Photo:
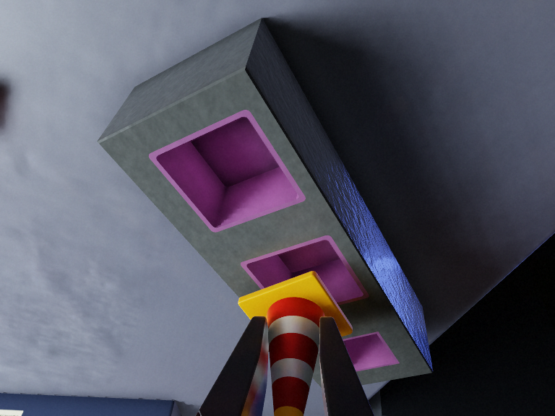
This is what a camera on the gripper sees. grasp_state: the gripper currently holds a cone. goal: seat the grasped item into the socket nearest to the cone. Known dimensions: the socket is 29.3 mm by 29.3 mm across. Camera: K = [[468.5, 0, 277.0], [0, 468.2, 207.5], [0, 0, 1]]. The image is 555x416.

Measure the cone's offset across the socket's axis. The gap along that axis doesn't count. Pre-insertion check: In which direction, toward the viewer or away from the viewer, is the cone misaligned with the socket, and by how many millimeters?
Away from the viewer, 7.5 mm

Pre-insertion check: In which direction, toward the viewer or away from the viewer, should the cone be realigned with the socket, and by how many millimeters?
Toward the viewer, 7.5 mm

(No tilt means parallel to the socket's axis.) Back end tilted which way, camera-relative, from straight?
Toward the camera.

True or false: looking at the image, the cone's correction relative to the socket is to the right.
True

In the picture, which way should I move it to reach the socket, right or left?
right

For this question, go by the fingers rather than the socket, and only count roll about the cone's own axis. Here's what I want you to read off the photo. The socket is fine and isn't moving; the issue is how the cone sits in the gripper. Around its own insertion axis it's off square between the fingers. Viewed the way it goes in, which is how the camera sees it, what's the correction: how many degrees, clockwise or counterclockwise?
25 degrees clockwise
